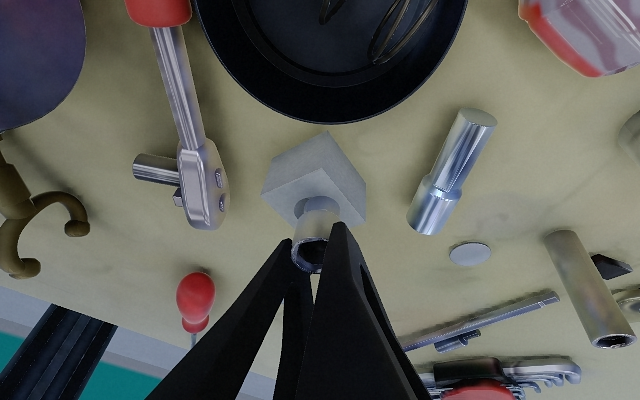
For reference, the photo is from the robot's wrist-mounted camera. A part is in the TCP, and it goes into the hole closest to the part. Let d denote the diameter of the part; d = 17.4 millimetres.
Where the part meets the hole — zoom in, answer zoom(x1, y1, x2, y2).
zoom(260, 130, 410, 280)
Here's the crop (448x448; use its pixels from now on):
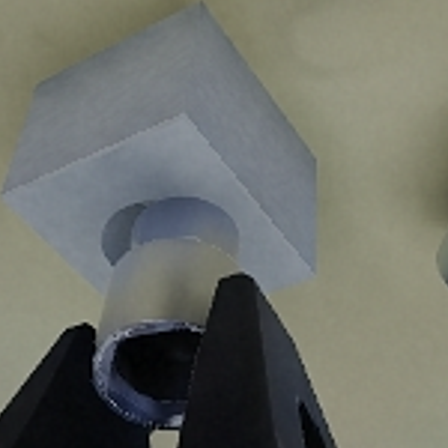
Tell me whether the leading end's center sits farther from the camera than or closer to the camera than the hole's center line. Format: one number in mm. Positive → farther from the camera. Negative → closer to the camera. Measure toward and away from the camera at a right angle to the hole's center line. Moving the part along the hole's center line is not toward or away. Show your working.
Leading end at [185, 239], hole at [167, 247]
Gap along the axis ≈ 1.4 mm
Pushed straight in, it lands at [186, 232]
Its miss has a component of 18.3 px closer to the camera
Scale that way ≈ 5.07 px/mm
Offset = 18.3 / 5.07 = 3.6 mm
Final answer: -3.6
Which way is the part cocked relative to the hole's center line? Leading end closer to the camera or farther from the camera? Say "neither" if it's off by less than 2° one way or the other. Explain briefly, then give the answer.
Leading end at [185, 239]
20 mm back along its center line: [172, 348]
If it were straight, that would be at [169, 366]
The difference has a component of 16.5 px closer to the camera
At about 5.1 px/mm, that's 16.5 / 5.1 = 3.2 mm
Its back end leans asin(3.2 / 20) = 9° that way, so its leading end points farther from the camera
Final answer: farther
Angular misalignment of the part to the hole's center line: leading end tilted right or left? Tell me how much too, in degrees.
0°
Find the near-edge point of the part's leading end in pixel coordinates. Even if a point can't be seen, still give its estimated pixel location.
[192, 195]
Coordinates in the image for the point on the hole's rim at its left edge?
[100, 238]
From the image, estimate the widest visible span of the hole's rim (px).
135 px
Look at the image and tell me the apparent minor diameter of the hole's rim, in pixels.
90 px
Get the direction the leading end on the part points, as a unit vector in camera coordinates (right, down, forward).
[0.08, -0.59, 0.80]
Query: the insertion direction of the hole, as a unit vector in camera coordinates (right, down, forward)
[0.10, -0.71, 0.70]
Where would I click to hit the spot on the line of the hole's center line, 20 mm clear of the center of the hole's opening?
[149, 371]
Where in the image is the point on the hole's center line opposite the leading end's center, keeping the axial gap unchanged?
[166, 255]
